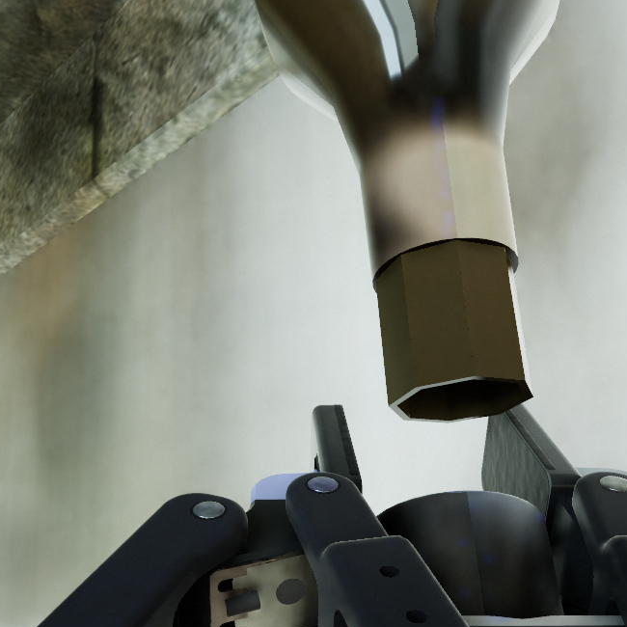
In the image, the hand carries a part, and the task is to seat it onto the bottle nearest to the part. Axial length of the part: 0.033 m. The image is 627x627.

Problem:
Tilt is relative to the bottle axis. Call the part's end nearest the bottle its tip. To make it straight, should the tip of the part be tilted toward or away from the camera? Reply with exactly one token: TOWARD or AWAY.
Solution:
TOWARD
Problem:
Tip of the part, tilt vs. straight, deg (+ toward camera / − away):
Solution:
-13°
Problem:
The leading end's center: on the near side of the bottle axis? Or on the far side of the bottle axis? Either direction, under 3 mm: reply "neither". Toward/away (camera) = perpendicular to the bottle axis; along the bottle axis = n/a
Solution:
far side
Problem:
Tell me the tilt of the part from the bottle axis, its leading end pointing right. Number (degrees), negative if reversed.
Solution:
-1
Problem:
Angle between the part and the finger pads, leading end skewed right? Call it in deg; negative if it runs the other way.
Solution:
0
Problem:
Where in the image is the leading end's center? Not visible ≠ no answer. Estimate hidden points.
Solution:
[452, 524]
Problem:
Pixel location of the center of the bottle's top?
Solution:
[460, 401]
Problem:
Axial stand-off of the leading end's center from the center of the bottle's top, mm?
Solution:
21 mm
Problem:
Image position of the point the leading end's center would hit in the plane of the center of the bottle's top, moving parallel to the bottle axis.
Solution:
[438, 410]
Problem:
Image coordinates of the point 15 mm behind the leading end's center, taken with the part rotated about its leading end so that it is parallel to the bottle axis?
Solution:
[462, 611]
